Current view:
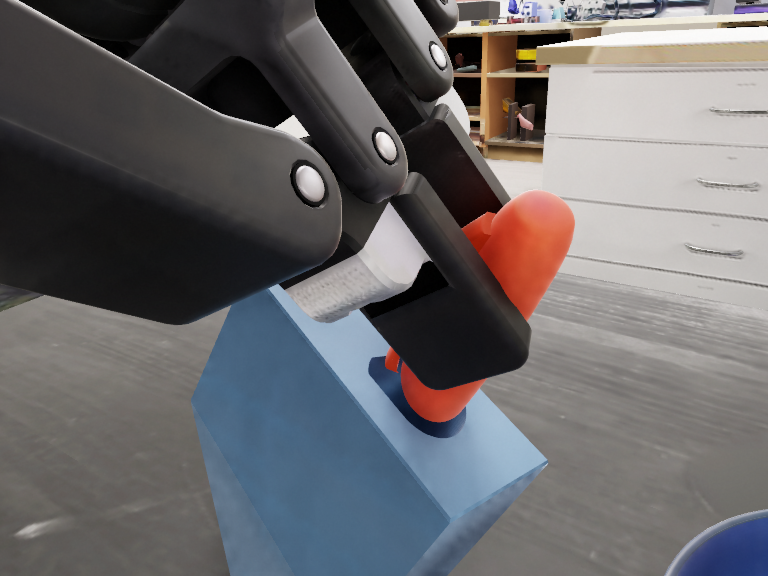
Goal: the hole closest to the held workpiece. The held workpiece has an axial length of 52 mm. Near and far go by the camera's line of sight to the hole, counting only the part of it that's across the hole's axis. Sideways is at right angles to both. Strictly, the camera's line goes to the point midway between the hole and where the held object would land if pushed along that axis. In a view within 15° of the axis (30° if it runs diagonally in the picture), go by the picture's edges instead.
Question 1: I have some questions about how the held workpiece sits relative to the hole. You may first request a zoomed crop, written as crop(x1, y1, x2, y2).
crop(230, 70, 700, 540)
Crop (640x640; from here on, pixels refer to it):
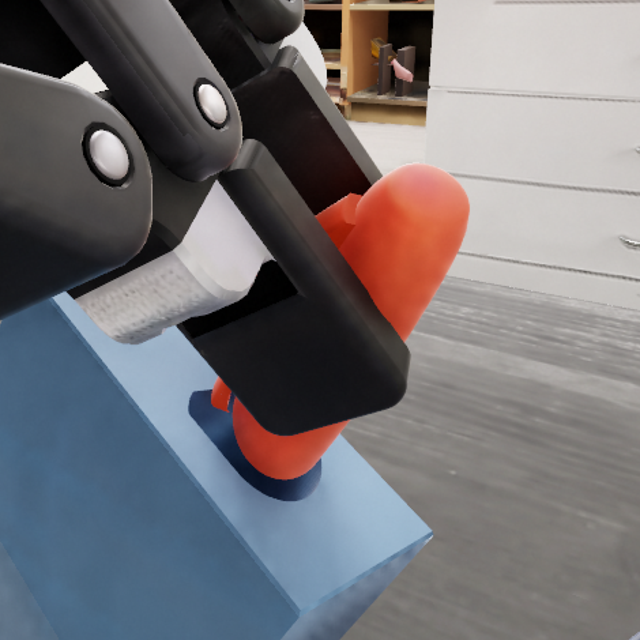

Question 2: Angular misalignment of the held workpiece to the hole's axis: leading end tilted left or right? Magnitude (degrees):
0 deg

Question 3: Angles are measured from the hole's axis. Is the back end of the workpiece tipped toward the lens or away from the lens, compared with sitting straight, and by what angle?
Toward the lens, 19°

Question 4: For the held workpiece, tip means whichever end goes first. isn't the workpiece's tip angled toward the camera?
no
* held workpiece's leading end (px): [274, 418]
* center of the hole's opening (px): [263, 436]
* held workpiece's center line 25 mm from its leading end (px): [336, 325]
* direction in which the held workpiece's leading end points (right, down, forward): [-0.30, 0.64, 0.71]
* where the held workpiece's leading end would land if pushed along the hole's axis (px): [263, 434]
